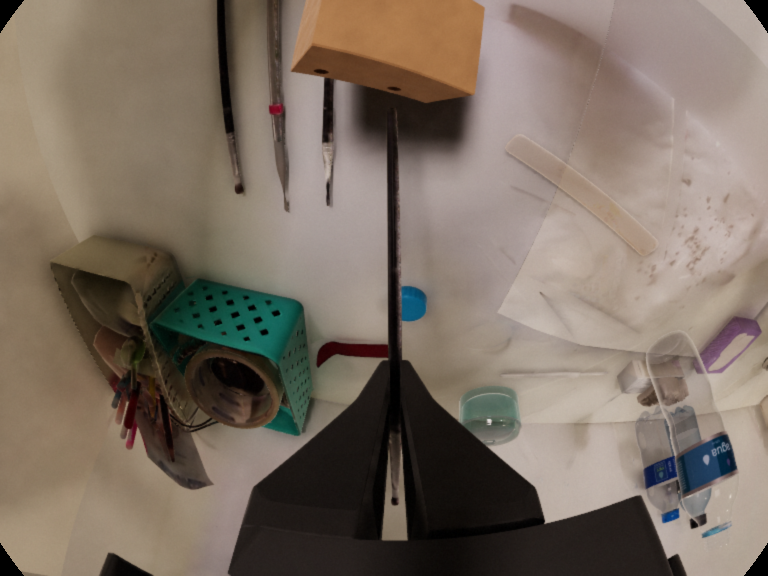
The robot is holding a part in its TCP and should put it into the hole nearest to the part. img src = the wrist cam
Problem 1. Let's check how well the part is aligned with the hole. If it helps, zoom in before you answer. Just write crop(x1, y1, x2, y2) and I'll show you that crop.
crop(350, 40, 480, 170)
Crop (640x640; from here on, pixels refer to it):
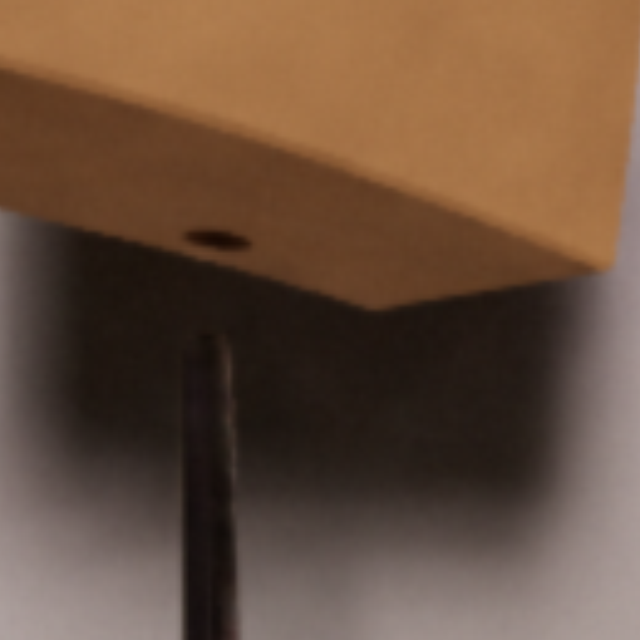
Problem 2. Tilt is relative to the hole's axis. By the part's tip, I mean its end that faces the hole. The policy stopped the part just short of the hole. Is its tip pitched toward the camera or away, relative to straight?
Its tip is pitched away from the camera.
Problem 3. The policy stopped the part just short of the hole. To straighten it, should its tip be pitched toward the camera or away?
Its tip should be pitched toward the camera.
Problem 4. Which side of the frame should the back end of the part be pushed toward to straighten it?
Left
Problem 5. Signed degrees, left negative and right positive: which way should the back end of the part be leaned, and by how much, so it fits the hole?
-9°
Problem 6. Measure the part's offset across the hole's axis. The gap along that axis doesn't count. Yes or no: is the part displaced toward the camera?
No
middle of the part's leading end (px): (204, 334)
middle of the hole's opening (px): (216, 240)
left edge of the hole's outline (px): (182, 235)
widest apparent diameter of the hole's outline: 69 px
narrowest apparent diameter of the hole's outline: 18 px
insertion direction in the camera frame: [0.14, -0.93, -0.34]
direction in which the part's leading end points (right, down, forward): [-0.01, -0.99, -0.10]
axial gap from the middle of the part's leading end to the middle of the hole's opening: 7.3 mm
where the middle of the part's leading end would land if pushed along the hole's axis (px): (218, 248)
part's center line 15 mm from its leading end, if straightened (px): (176, 519)
